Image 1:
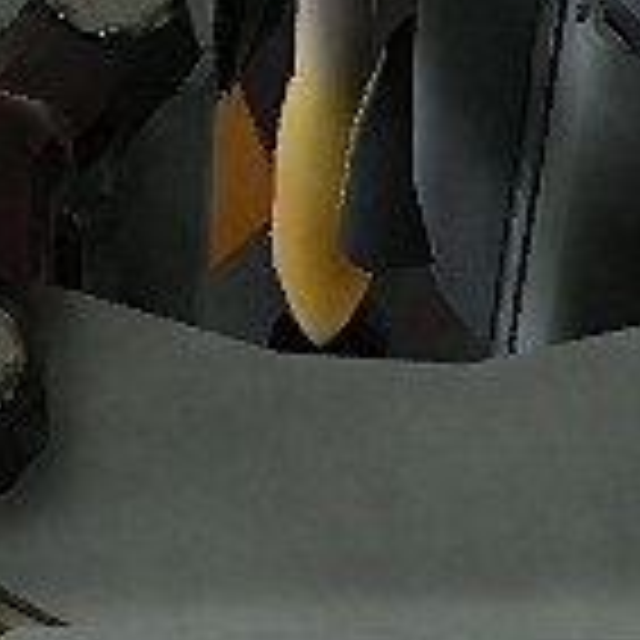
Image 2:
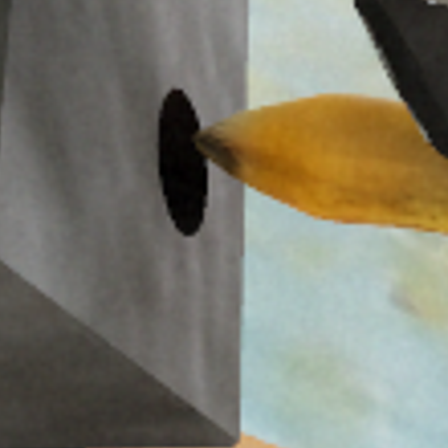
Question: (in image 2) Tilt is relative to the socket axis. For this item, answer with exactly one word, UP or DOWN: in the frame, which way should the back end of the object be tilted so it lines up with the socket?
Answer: UP
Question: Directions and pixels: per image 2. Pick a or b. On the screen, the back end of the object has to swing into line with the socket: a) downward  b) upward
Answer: b
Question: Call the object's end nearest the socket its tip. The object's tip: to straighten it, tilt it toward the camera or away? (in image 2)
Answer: Toward, by 7°.
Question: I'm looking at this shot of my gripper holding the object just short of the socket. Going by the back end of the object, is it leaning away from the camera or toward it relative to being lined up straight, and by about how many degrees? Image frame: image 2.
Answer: Toward the camera, 7°
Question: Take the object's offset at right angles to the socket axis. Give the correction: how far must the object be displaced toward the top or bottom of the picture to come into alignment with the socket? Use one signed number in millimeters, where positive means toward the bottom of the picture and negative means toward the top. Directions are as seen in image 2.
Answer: +1.7 mm
